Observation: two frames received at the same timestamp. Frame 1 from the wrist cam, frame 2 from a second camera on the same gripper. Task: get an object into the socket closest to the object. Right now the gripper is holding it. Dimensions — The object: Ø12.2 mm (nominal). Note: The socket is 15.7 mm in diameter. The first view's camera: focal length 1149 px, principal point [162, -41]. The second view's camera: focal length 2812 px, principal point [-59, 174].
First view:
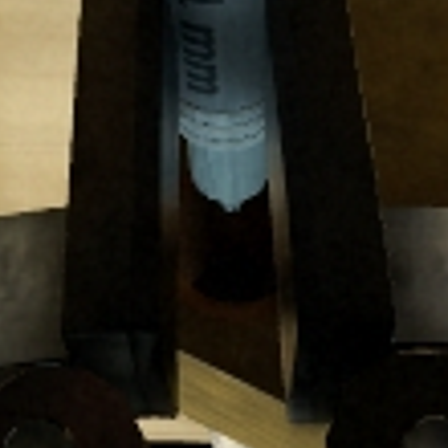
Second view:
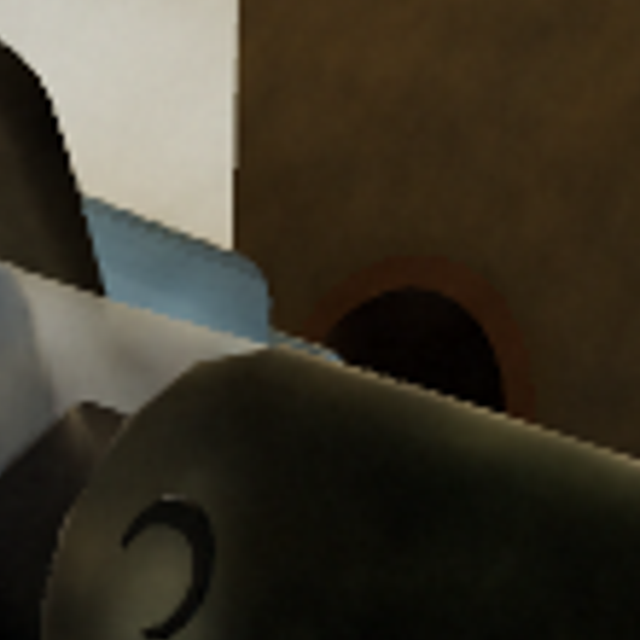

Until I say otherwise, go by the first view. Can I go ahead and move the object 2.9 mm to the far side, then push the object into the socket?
No. That move goes the wrong way. Tilt the object's back end 5° to the near side, pivoting on its leading end. Shift the object 2.9 mm to the near side. Then guide it straight in.
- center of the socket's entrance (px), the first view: [236, 236]
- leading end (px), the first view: [232, 205]
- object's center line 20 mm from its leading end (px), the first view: [227, 116]
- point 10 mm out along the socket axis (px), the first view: [234, 205]
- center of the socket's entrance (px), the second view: [391, 428]
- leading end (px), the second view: [338, 379]
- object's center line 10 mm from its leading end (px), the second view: [202, 329]
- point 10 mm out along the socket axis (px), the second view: [263, 392]
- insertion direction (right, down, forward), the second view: [0.77, 0.24, 0.59]
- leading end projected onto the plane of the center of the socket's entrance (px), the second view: [370, 388]
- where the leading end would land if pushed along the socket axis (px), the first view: [232, 213]
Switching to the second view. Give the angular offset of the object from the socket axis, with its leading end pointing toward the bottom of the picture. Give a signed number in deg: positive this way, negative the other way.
3
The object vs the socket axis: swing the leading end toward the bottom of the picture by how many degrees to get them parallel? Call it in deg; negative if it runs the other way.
-3
